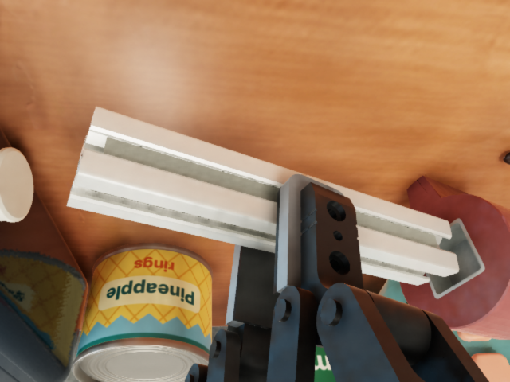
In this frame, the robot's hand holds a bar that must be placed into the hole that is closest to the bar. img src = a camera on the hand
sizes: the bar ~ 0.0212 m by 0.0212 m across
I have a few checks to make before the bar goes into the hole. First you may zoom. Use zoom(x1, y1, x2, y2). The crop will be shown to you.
zoom(330, 160, 510, 340)
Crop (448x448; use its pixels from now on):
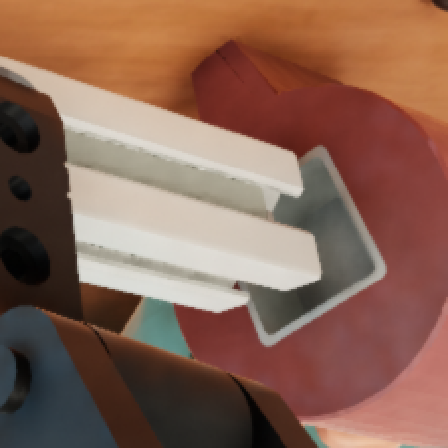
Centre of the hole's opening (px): (293, 245)
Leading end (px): (252, 233)
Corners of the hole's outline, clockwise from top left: (221, 224), (319, 152), (377, 270), (267, 338)
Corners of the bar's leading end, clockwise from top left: (192, 193), (294, 148), (323, 279), (211, 314)
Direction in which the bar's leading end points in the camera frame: [0.88, 0.25, 0.41]
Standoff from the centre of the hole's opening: 11.8 mm
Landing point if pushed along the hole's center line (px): (303, 248)
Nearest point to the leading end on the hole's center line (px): (242, 230)
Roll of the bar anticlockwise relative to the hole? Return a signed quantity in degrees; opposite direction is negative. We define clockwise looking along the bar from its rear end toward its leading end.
-14
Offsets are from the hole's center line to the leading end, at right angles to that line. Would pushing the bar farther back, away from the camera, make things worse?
No
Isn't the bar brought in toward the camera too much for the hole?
Yes
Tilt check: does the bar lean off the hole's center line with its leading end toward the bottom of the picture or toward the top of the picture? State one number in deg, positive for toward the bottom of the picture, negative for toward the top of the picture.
-1
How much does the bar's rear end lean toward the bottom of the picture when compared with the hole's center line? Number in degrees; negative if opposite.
1
